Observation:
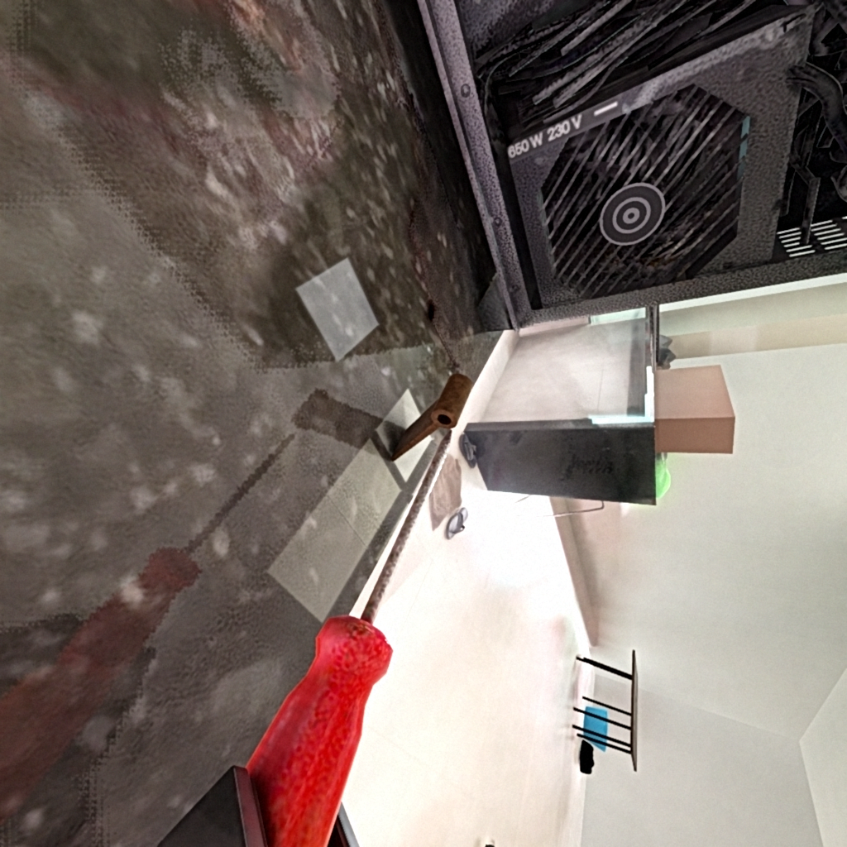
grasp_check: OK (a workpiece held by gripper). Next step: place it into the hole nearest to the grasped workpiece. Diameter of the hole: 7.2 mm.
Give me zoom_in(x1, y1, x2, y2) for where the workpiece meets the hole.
zoom_in(390, 390, 500, 500)
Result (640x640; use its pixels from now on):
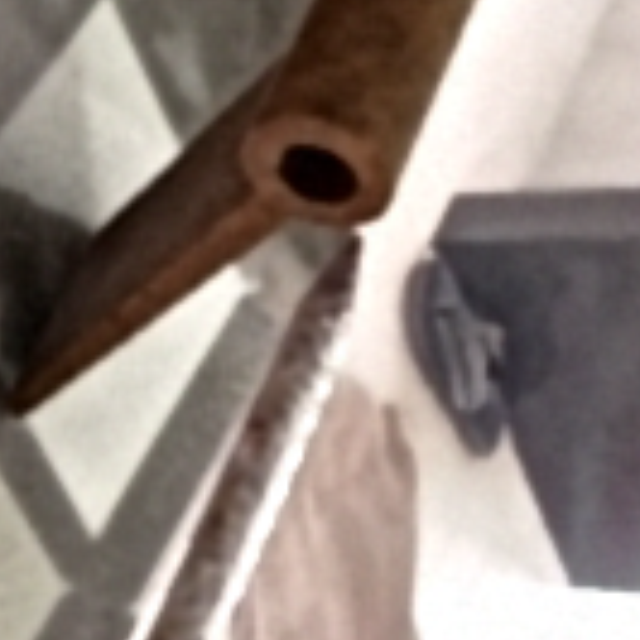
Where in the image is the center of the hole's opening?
(316, 174)
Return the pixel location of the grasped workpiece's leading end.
(358, 237)
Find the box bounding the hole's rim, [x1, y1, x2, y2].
[276, 144, 357, 205]
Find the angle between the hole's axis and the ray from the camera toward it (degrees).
52
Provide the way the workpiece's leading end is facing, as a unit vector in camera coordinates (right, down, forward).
[0.36, -0.68, 0.64]
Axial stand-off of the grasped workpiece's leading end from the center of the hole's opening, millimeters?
4.5 mm
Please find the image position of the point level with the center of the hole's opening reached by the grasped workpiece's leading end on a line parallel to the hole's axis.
(375, 197)
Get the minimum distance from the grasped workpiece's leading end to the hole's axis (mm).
5.3
